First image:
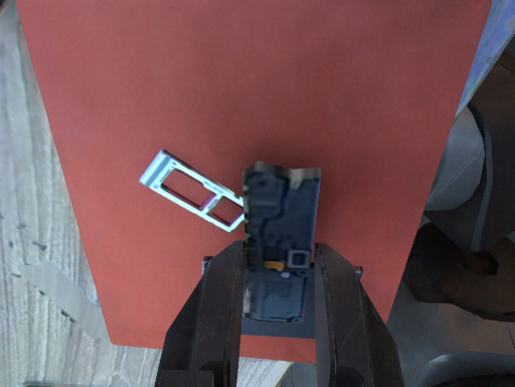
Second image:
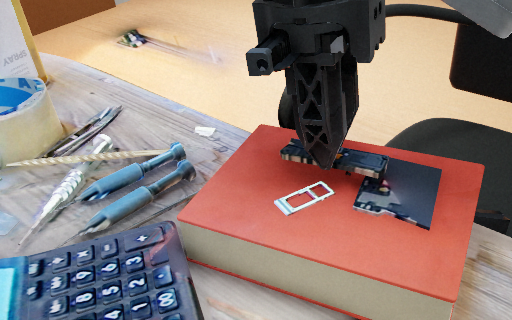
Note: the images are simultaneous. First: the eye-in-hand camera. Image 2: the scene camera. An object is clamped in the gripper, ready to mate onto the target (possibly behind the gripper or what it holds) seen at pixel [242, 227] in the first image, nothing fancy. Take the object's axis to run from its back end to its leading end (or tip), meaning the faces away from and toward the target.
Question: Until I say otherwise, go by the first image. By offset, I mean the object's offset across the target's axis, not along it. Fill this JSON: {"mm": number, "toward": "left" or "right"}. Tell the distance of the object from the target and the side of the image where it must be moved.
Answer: {"mm": 11.8, "toward": "left"}

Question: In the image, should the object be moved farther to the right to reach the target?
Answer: No

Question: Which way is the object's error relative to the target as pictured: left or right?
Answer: Right

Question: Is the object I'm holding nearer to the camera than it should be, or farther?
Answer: It's nearer than it should be.
